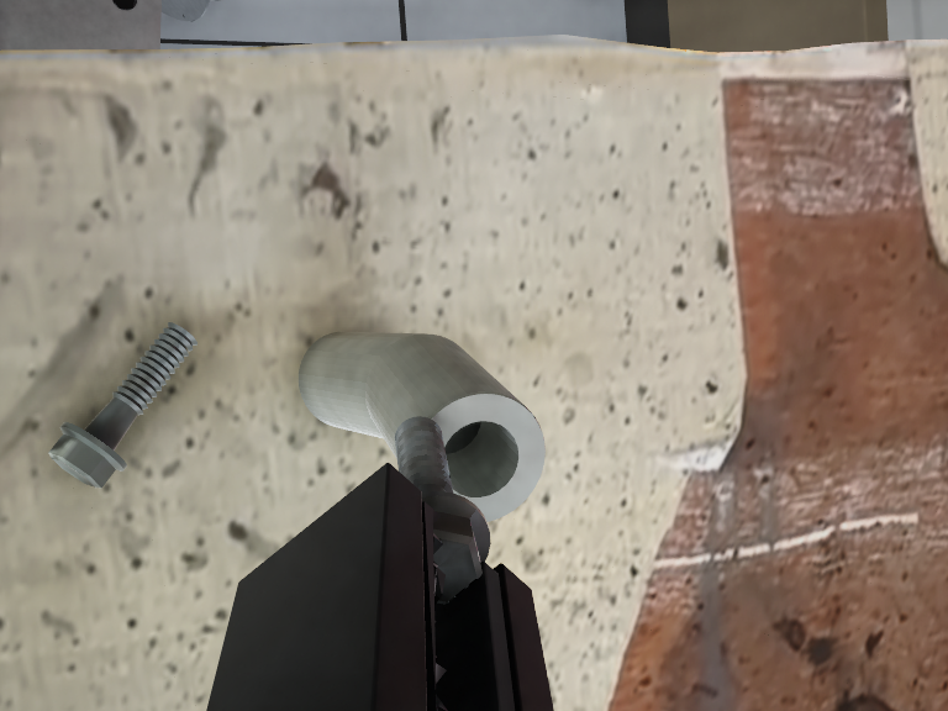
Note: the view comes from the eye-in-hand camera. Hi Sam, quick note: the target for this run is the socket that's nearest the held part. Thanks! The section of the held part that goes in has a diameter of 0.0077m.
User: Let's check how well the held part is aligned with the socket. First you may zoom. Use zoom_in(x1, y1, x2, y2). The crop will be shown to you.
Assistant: zoom_in(170, 220, 570, 620)
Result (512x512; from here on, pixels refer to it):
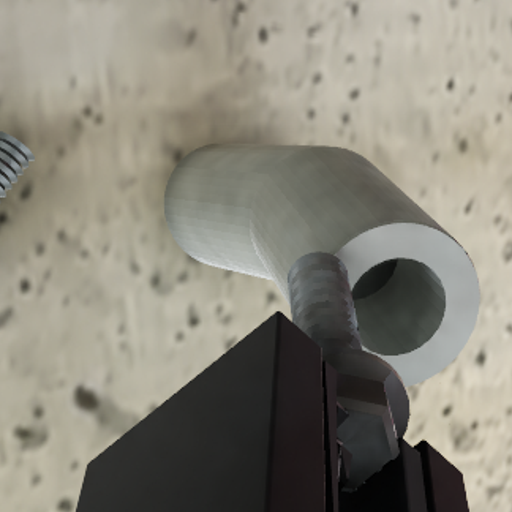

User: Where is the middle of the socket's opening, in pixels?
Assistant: (396, 307)

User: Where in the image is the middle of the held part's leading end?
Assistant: (317, 279)

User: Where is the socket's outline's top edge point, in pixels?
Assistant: (396, 257)

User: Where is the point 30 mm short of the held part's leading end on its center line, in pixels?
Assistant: (337, 409)

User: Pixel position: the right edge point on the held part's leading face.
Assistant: (348, 278)

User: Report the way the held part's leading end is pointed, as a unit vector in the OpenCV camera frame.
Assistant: [-0.12, -0.40, 0.91]

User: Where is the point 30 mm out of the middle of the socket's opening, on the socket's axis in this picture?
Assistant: (472, 397)

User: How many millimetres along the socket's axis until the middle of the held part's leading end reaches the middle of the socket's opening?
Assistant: 1.9 mm

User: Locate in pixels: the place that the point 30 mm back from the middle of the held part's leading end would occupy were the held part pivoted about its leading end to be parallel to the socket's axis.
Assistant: (381, 367)

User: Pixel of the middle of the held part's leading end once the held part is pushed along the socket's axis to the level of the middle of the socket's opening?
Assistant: (314, 274)

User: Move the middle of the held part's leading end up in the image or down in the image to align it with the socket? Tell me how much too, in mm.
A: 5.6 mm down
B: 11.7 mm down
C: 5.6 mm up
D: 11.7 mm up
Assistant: A

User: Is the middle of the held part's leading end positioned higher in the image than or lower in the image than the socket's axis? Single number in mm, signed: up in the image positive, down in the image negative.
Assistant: 5.6

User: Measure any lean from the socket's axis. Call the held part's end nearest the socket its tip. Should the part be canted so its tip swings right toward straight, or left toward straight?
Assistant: Left

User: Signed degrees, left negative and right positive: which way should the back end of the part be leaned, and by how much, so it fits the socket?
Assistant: +9°

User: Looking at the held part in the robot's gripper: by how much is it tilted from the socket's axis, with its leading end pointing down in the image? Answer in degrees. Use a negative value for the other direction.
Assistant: -9

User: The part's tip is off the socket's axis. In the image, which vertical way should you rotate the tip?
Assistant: Down

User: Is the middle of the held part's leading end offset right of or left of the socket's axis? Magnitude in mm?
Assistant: left, 11.1 mm

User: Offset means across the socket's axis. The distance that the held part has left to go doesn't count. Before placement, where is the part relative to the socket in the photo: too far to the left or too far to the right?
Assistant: It's too far to the left.
